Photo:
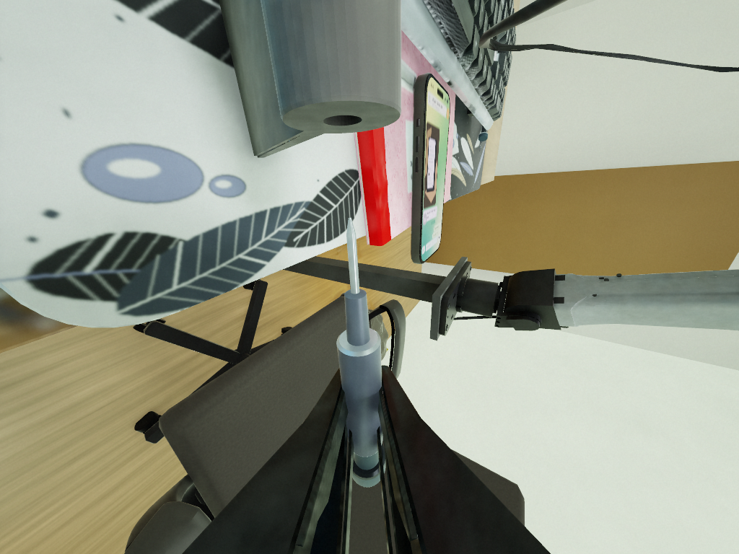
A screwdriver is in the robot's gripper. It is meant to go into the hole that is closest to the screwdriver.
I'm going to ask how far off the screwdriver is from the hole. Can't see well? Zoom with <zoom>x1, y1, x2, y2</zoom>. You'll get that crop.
<zoom>170, 70, 450, 350</zoom>
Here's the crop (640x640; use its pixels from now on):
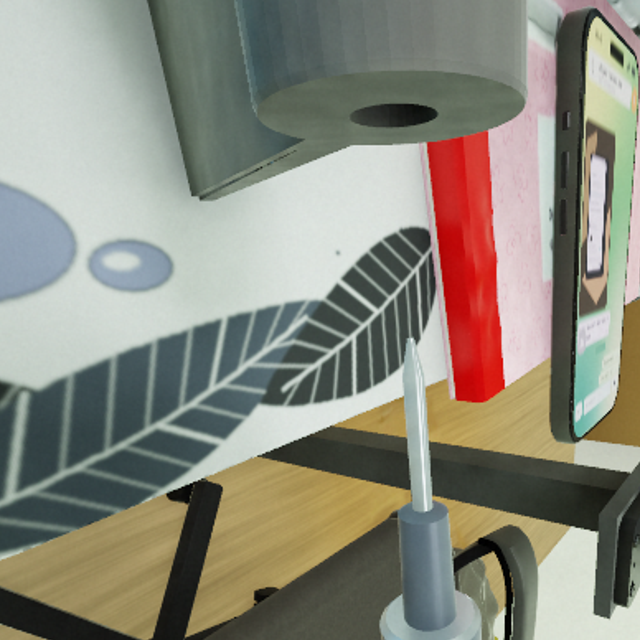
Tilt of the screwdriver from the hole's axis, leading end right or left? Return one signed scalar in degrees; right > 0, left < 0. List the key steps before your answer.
Leading end at [410, 338]
30 mm back along its center line: [427, 575]
If it were straight, that would be at [431, 579]
The difference has a component of 3.9 px left
At about 7.83 px/mm, that's 3.9 / 7.83 = 0.5 mm
Its tail end leans asin(0.5 / 30) = 1° that way, so its leading end points right
Answer: 1
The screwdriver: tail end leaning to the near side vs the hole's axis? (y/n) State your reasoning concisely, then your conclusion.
Leading end at [410, 338]
30 mm back along its center line: [427, 575]
If it were straight, that would be at [431, 579]
The difference has a component of 4.3 px to the far side
At about 4.45 px/mm, that's 4.3 / 4.45 = 1.0 mm
Its tail end leans asin(1.0 / 30) = 2° that way, so its leading end points to the near side
Answer: no
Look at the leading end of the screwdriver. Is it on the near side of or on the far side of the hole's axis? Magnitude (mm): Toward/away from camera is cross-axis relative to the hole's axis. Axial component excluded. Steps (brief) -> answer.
Leading end at [410, 338], hole at [393, 116]
Gap along the axis ≈ 19.1 mm
Pushed straight in, it lands at [391, 121]
Its miss has a component of 5.1 px to the far side
Scale that way ≈ 2.99 px/mm
Offset = 5.1 / 2.99 = 1.7 mm
Answer: 1.7 mm to the far side
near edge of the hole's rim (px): [392, 103]
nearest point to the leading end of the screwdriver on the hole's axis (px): [413, 340]
